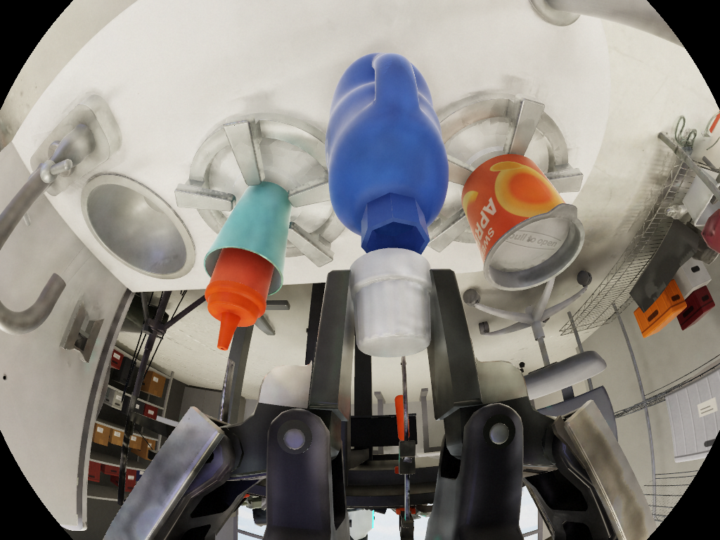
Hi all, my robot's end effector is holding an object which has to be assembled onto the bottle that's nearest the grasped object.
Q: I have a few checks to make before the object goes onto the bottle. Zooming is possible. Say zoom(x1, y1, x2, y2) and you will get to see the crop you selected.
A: zoom(300, 180, 520, 400)
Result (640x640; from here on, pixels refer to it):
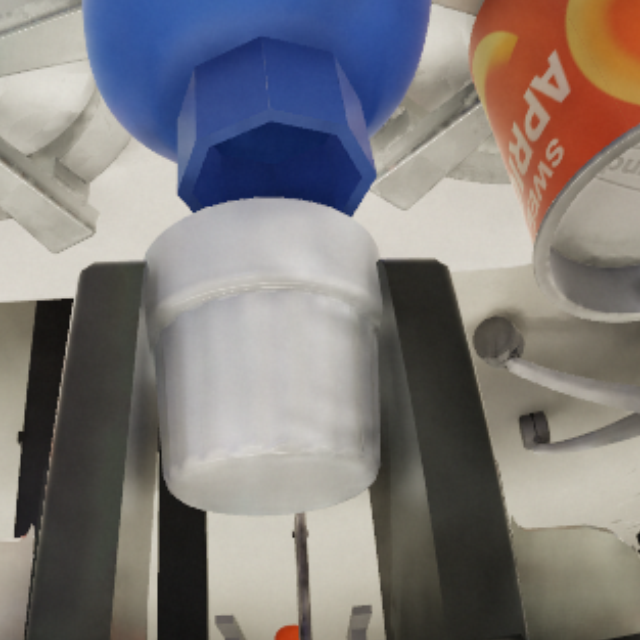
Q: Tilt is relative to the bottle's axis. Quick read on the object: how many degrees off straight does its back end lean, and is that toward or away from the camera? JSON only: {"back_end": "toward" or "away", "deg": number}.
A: {"back_end": "away", "deg": 2.4}
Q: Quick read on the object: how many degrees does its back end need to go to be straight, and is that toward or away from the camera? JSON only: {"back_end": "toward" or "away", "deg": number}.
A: {"back_end": "toward", "deg": 2.4}
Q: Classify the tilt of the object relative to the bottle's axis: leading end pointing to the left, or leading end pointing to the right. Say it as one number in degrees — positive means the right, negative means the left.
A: +0.9
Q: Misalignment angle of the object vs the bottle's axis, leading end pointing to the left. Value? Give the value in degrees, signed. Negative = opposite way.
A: -0.9
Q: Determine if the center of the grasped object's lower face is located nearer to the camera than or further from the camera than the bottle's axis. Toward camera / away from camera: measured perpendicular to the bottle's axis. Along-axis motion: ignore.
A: further
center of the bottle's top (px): (277, 185)
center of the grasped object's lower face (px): (260, 270)
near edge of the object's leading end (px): (252, 193)
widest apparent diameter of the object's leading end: 239 px
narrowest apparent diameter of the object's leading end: 135 px
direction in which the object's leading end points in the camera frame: [0.01, -0.82, 0.57]
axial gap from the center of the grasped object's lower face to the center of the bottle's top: 3.6 mm
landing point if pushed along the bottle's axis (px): (258, 243)
